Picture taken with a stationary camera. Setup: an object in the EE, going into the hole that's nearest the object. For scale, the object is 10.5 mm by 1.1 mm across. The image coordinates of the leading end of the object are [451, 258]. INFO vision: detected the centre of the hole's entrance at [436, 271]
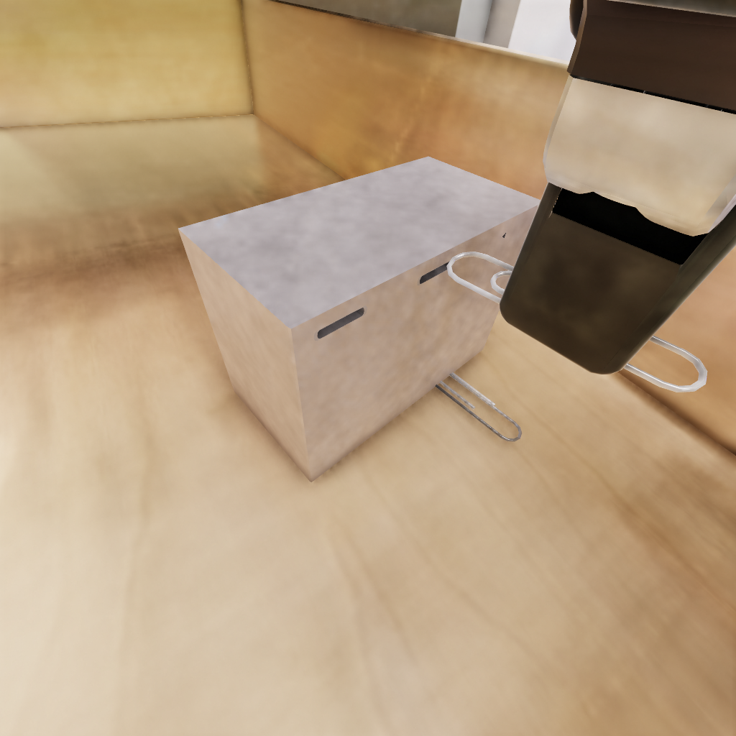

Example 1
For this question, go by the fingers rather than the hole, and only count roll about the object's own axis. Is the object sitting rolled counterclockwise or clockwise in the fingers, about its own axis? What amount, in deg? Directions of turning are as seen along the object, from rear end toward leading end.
8° counterclockwise
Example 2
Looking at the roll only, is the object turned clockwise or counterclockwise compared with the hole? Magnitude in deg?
12° counterclockwise
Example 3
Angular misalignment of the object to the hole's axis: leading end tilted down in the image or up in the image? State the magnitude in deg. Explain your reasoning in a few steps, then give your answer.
Leading end at [451, 258]
30 mm back along its center line: [585, 322]
If it were straight, that would be at [581, 328]
The difference has a component of 7.1 px up in the image
At about 5.98 px/mm, that's 7.1 / 5.98 = 1.2 mm
Its rear end leans asin(1.2 / 30) = 2° that way, so its leading end points down in the image
Answer: 2° down
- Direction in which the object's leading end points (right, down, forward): [-0.69, -0.54, 0.49]
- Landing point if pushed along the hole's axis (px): [445, 254]
